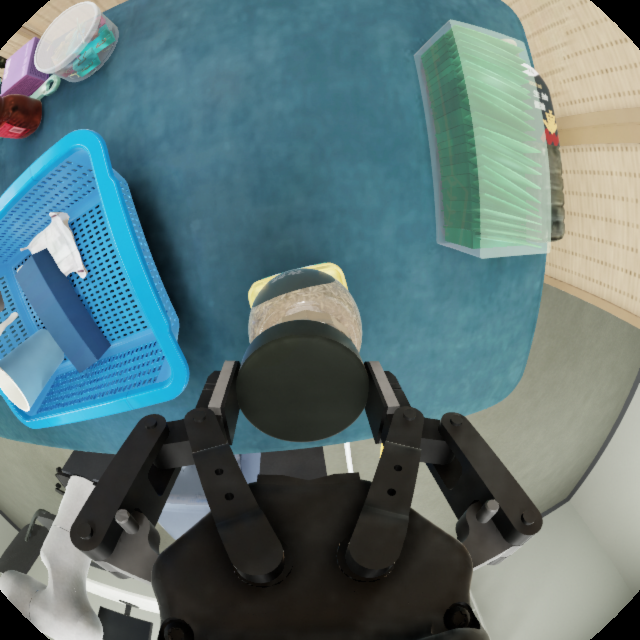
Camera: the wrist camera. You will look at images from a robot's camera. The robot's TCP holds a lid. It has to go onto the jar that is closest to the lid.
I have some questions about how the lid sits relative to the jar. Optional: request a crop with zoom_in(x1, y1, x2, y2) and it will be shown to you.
zoom_in(210, 260, 400, 450)
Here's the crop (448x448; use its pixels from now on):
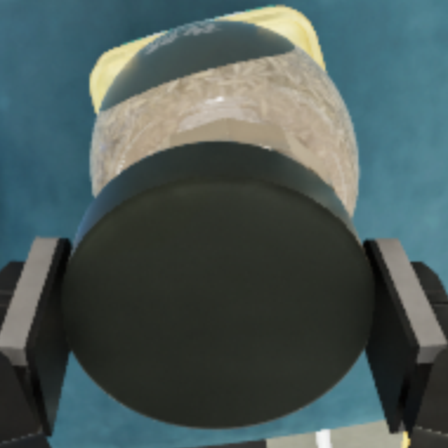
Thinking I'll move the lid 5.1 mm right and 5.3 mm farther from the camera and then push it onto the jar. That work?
Yes. It's already straight, so go ahead.
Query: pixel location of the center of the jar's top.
(235, 246)
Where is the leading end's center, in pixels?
(216, 270)
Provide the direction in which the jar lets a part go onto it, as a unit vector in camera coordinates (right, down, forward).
[-0.10, -0.37, 0.92]
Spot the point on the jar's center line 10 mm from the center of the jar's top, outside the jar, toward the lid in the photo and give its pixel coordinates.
(238, 268)
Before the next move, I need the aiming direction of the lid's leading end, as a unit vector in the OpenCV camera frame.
[-0.08, -0.39, 0.92]
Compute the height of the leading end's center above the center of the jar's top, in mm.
17.8
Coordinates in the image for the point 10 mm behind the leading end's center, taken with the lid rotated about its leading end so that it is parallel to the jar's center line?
(218, 295)
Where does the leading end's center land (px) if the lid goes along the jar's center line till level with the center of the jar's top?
(213, 230)
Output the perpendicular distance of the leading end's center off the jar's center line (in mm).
7.4
